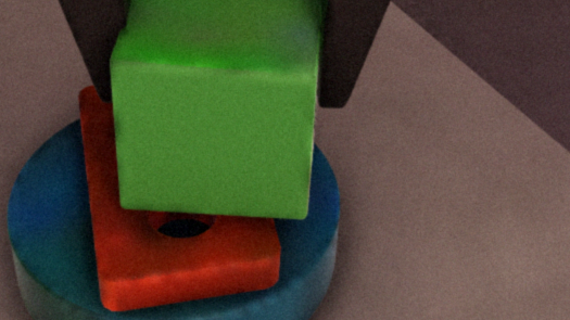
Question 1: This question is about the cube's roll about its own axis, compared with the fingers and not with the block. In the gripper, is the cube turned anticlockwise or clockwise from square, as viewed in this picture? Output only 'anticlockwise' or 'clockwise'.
clockwise
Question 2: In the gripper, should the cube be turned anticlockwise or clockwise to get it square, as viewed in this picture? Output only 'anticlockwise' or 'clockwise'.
anticlockwise
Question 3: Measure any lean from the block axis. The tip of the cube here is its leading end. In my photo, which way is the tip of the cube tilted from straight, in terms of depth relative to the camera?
Toward the camera
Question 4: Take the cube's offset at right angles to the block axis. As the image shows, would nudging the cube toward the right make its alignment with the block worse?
Yes
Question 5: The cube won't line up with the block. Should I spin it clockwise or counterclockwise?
Spin it 16° counterclockwise.
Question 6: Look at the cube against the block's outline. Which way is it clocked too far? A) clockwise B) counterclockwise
A
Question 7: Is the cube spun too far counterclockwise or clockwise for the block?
Clockwise
